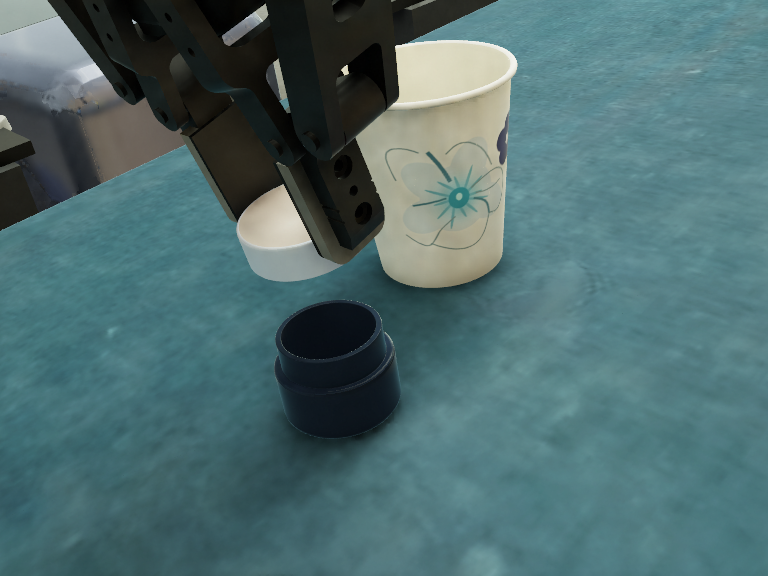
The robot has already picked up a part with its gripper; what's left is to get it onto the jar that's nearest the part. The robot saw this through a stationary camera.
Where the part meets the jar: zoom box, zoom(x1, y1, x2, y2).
zoom(200, 170, 430, 400)
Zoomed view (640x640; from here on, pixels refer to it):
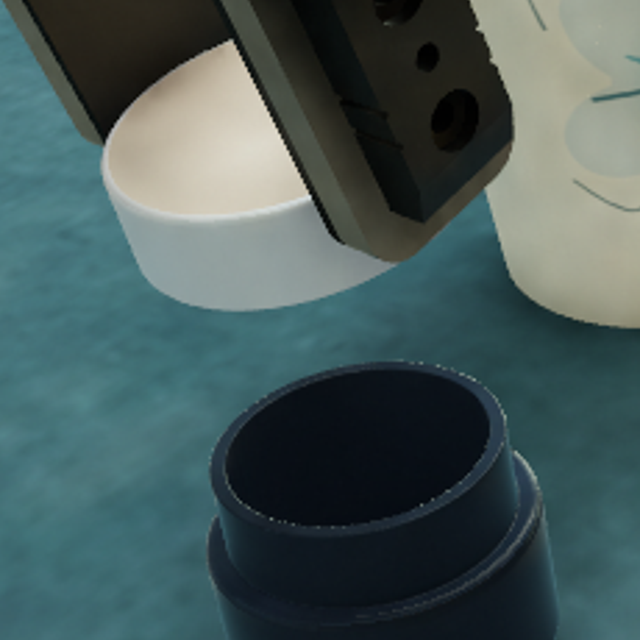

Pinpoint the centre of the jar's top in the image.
[357, 443]

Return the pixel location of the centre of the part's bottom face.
[305, 200]

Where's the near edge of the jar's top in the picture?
[375, 531]

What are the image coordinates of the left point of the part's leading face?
[135, 253]

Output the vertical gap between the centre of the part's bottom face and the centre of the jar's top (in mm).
33.5

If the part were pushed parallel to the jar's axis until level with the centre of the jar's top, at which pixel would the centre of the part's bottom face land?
[356, 442]

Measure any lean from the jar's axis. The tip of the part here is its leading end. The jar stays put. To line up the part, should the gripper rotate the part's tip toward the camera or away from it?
Rotate the tip 4° toward the camera.

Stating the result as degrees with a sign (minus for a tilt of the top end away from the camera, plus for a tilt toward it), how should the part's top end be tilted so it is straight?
-4°

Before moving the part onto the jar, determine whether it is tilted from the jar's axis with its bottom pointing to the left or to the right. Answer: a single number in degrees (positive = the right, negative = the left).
7
